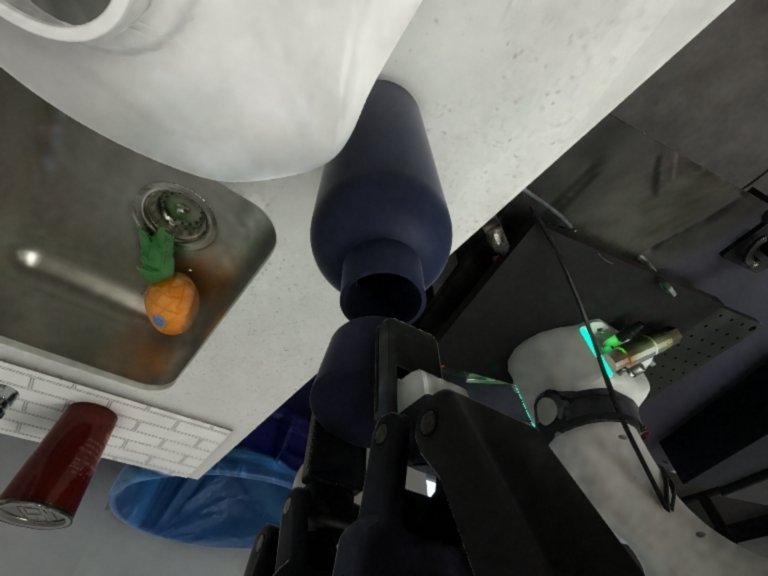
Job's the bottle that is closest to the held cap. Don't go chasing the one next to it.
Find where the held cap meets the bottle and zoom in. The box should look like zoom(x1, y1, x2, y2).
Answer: zoom(250, 210, 520, 480)
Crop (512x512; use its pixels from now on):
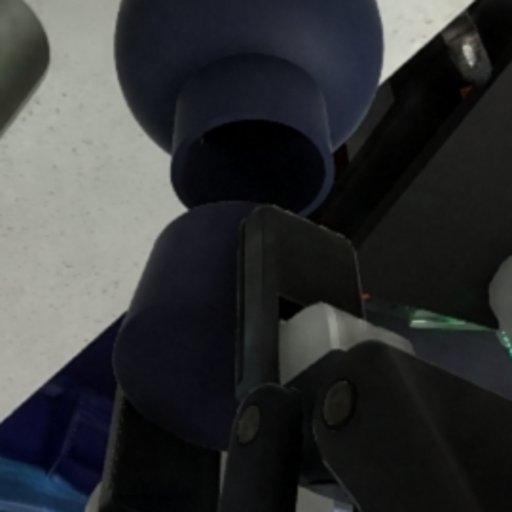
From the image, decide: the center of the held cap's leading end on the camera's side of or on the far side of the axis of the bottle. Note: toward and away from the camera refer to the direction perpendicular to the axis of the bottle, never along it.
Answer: Far side
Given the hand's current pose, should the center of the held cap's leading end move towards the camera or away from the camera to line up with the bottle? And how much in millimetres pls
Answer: 10.4 mm towards
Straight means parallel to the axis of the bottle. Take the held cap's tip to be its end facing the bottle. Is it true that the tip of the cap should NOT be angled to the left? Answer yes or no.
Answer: no
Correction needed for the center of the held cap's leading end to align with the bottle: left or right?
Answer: Right
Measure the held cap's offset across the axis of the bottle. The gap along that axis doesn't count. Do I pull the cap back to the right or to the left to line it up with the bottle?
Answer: right
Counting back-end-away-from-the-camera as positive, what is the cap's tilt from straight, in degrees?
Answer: -7 degrees
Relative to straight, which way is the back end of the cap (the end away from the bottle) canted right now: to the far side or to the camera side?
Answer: Camera side
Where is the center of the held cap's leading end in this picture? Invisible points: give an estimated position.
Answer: (249, 278)
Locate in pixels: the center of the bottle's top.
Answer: (252, 175)
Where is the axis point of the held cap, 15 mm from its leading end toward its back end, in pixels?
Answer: (236, 332)
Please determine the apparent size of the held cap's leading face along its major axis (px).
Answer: 202
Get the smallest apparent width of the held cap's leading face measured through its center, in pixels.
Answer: 144
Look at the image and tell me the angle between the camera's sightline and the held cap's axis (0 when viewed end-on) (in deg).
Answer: 45
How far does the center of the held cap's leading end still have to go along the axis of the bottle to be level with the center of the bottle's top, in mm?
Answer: 20.2 mm
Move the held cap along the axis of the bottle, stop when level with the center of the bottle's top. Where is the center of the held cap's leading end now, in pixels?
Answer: (248, 208)
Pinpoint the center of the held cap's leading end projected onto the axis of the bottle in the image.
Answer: (254, 245)
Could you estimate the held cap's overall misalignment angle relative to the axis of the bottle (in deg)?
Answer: 12
